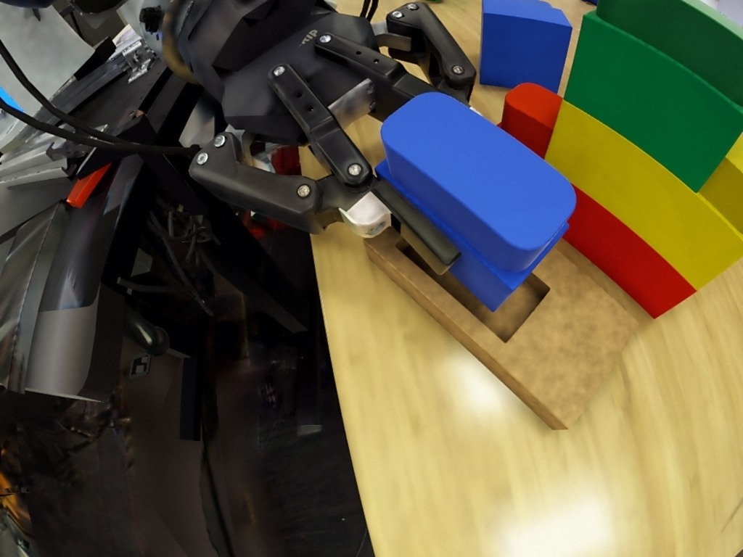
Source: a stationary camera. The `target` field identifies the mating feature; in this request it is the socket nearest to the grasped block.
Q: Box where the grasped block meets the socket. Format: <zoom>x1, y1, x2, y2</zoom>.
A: <zoom>220, 60, 630, 470</zoom>
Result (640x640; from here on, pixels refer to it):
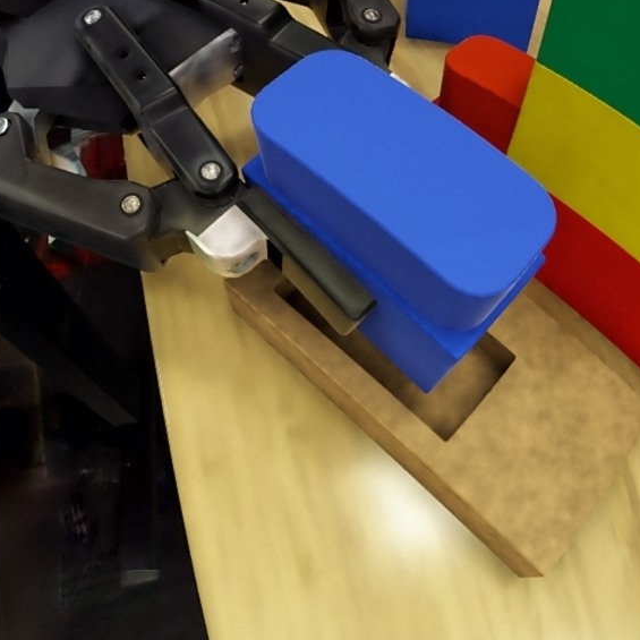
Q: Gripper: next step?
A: Swing the grasped block's tail end 9° farther from the camera, pivoting on its bottom. Move the grasped block 6.5 mm right and 9.8 mm closer to the camera. Then guide it straight in.
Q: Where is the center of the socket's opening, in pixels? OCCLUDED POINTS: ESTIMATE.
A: (394, 322)
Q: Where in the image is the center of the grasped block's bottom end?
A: (380, 276)
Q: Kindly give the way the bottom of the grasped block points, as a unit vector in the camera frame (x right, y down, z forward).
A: [0.19, 0.27, 0.95]
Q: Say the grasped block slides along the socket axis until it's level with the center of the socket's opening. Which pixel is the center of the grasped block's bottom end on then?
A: (378, 287)
